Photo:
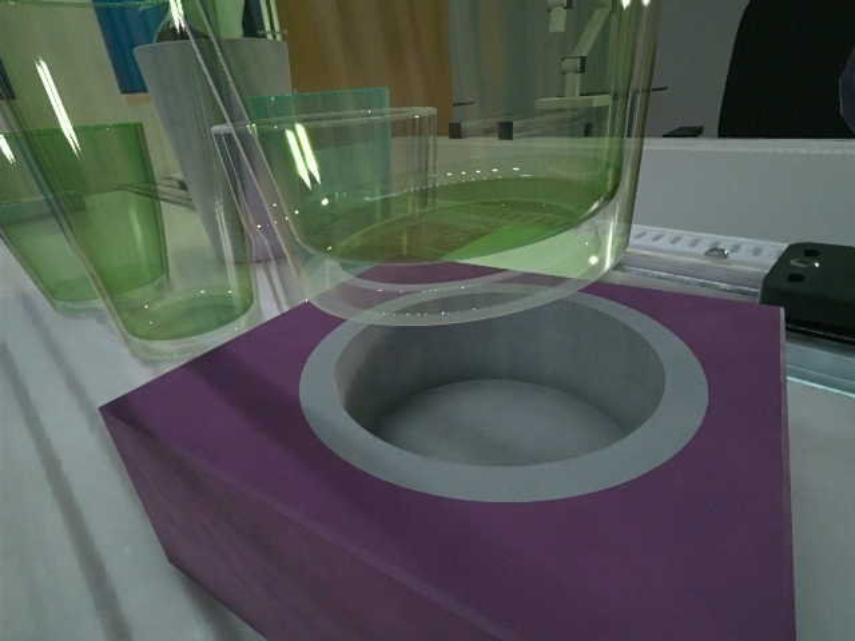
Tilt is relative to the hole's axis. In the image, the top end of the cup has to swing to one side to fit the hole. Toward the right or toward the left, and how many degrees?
Toward the right, 5°
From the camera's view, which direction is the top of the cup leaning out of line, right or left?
Left
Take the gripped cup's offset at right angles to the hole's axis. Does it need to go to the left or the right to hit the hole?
right
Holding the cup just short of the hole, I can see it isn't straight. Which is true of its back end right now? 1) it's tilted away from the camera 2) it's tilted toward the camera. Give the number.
2
